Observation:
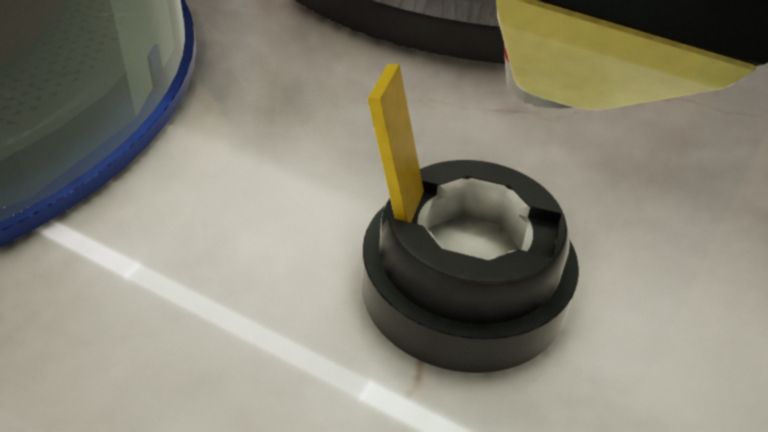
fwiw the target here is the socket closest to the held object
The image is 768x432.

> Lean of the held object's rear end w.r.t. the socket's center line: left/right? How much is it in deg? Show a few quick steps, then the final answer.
Leading end at (564, 78)
10 mm back along its center line: (562, 31)
If it were straight, that would be at (575, 31)
The difference has a component of 12.8 px left
At about 5.52 px/mm, that's 12.8 / 5.52 = 2.3 mm
Its rear end leans asin(2.3 / 10) = 13° that way, so its leading end points right
Final answer: left, 13 deg
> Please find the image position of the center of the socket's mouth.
(485, 217)
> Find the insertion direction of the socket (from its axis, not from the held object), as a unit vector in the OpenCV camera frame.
[-0.05, 0.73, 0.69]
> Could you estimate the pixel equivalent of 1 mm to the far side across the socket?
2.9
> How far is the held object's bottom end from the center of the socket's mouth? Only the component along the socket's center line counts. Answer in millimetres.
38.6 mm
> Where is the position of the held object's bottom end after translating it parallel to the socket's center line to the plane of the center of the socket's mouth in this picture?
(527, 221)
